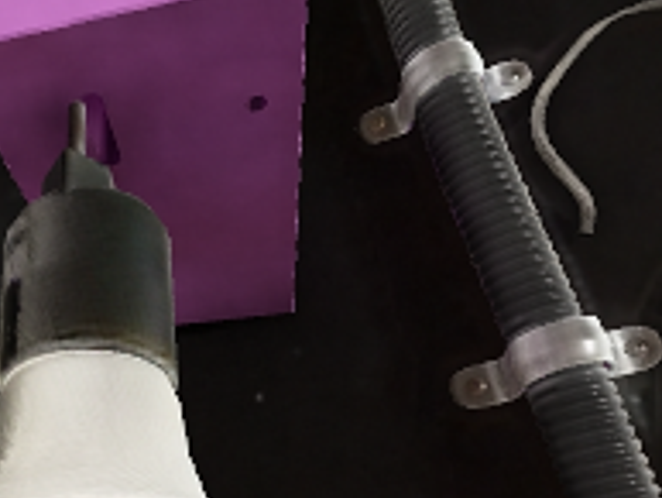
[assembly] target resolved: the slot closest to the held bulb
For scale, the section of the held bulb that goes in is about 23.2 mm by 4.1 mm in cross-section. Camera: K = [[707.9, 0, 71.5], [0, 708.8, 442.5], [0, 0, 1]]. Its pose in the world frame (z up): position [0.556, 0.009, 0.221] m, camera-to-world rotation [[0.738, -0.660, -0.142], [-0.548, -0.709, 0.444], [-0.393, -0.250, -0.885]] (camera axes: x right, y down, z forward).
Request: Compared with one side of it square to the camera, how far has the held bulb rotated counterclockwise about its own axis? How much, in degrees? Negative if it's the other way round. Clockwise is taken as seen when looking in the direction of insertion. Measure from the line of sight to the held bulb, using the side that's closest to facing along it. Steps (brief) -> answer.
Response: Across its leading end, its midline runs from [79, 143] to [96, 139]
Square to the camera, that would run from [79, 141] to [96, 141]
So it's rolled about 14° counterclockwise
Final answer: 14

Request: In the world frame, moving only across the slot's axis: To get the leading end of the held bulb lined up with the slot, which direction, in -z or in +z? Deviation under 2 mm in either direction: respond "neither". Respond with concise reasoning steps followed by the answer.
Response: Move right ≈ 3.0 mm, along [0.74, -0.56, -0.37]
Move away from the camera ≈ -0.5 mm, along [-0.29, 0.22, -0.93]
z: 3.0 × -0.37 + -0.5 × -0.93 = -0.6 mm
Final answer: neither

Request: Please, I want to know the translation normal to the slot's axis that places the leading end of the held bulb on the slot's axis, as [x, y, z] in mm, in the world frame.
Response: [2.4, -1.8, -0.7]

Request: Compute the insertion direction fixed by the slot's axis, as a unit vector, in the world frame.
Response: [0.61, 0.80, 0.00]

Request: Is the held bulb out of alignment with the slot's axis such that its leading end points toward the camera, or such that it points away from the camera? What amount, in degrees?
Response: Away, 8°

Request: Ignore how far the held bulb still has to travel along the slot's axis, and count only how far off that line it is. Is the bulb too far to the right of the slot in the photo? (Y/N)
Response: N

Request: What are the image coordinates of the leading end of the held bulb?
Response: [87, 141]

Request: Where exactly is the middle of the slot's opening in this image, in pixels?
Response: [101, 132]

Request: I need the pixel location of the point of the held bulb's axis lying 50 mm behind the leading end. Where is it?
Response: [88, 332]

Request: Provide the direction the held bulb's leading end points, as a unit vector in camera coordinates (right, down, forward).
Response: [0.01, -0.91, 0.41]

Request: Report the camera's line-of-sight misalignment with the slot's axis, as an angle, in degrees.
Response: 51°

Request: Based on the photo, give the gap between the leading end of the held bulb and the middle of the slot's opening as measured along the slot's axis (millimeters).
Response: 2.0 mm

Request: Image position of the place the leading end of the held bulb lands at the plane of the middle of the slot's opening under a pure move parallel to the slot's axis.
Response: [87, 133]
